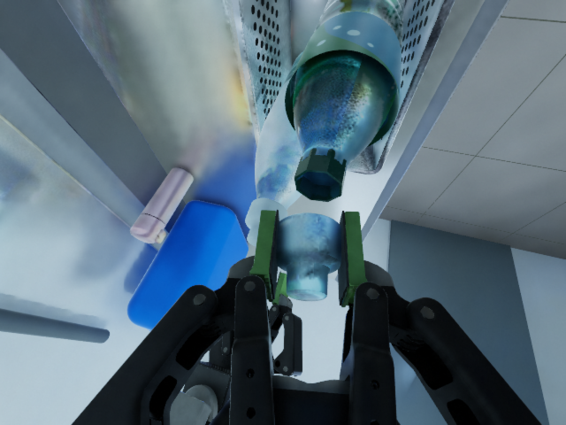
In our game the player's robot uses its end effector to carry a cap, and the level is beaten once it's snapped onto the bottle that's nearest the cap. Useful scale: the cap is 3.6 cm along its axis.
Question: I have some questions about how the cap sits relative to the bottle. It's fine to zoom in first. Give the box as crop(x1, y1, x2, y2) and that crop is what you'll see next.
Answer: crop(200, 110, 390, 300)
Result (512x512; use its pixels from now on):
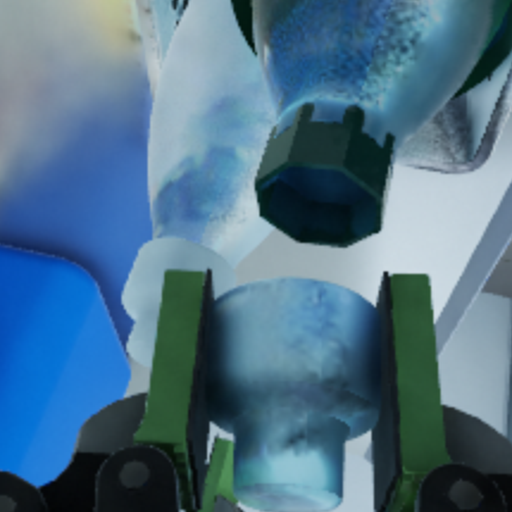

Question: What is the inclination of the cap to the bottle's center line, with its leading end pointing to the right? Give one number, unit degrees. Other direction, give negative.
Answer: -11

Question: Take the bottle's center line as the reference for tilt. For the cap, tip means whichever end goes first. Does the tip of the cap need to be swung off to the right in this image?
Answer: Yes.

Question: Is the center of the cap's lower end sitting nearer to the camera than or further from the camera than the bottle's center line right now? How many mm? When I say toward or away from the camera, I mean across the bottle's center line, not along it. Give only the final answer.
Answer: Further, 3.9 mm

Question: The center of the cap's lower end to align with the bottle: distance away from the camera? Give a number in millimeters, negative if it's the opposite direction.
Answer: -3.9

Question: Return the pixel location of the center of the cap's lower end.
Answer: (292, 320)

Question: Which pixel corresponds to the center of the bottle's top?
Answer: (317, 207)

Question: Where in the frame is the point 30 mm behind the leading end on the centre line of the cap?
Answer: (288, 469)

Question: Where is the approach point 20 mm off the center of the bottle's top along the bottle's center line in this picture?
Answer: (297, 284)

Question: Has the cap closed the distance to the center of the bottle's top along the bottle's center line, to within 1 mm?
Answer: No

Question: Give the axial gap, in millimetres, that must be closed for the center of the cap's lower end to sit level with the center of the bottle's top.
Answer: 26.1 mm

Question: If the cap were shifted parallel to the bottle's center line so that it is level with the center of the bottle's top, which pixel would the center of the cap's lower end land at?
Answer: (319, 219)

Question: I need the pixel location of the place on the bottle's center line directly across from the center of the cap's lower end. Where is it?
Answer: (290, 309)
